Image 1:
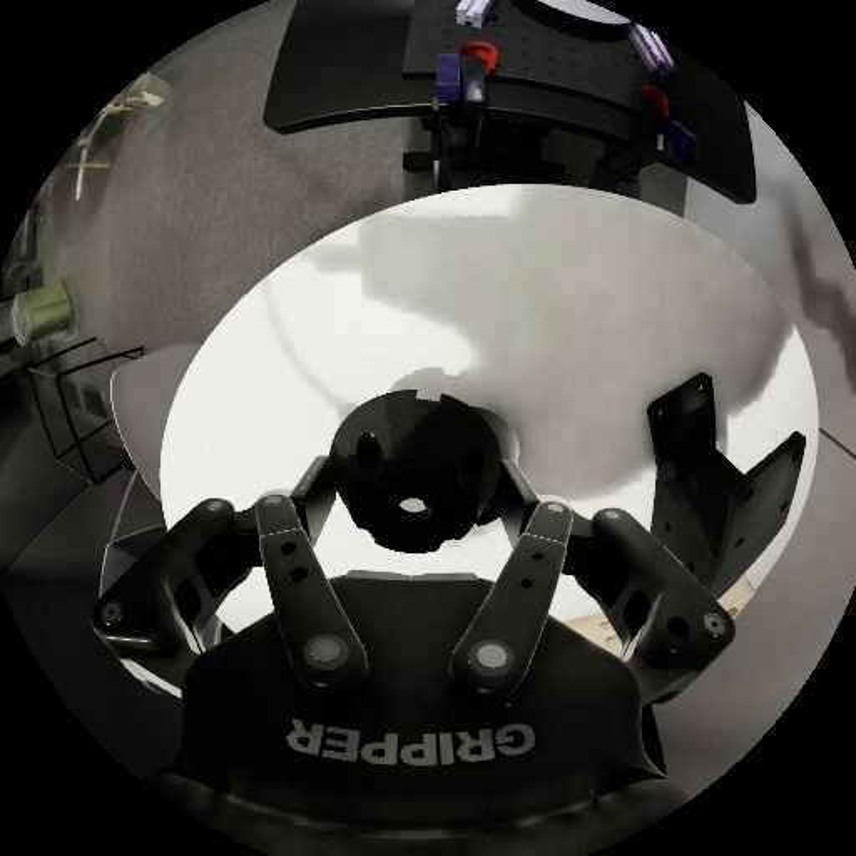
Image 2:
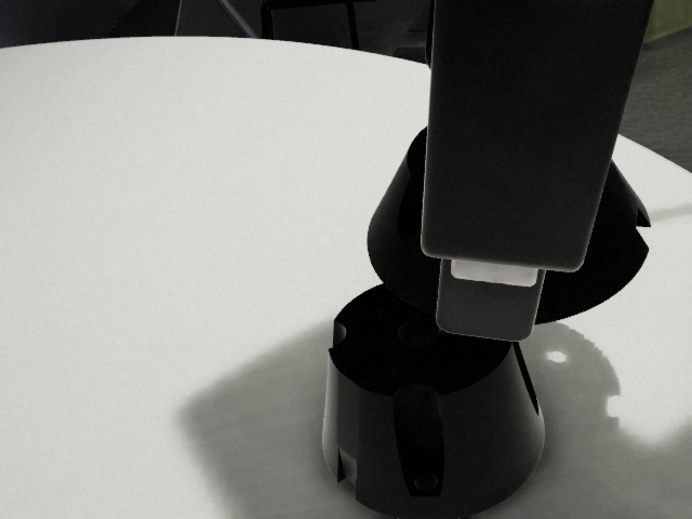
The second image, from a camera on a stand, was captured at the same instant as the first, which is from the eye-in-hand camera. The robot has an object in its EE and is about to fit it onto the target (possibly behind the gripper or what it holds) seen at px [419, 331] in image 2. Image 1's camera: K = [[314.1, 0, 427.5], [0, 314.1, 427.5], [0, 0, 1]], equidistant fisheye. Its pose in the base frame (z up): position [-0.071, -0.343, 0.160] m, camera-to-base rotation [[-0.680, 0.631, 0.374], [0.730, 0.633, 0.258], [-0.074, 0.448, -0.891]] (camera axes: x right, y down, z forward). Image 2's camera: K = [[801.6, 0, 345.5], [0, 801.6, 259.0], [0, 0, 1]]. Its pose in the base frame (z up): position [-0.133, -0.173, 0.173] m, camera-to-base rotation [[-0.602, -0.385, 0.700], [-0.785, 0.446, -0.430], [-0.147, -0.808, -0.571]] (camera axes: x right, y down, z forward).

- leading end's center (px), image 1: [415, 472]
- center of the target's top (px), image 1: [469, 493]
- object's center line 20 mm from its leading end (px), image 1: [414, 503]
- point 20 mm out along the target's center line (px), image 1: [470, 521]
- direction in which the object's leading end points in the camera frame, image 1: [-0.02, -0.45, 0.90]
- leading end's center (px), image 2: [503, 227]
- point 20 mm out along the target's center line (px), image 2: [411, 269]
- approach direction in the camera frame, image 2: [0.15, 0.81, 0.57]
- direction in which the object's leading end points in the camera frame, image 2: [0.16, 0.75, 0.64]
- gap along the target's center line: 14.9 mm
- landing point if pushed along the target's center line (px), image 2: [505, 272]
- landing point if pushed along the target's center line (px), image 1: [418, 454]
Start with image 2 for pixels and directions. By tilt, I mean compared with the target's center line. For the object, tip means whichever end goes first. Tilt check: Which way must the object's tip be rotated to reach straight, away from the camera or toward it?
The tip must be rotated 5° toward the camera.
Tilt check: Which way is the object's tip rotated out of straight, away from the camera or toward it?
The tip is rotated 5° away from the camera.
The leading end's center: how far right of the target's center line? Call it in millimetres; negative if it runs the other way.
24.0
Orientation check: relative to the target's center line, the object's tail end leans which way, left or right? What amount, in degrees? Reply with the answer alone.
0°
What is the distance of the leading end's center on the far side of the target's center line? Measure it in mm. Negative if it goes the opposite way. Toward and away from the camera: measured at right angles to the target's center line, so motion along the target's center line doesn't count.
22.5
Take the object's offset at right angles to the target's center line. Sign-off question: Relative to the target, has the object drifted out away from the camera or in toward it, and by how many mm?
Out away from the camera, 22.5 mm
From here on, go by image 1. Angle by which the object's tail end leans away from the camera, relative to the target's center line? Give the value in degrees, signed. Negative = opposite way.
0
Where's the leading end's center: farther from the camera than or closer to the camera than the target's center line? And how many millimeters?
closer, 21.4 mm
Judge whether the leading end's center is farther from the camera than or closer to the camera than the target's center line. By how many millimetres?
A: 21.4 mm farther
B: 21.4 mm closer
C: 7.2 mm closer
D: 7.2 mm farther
B
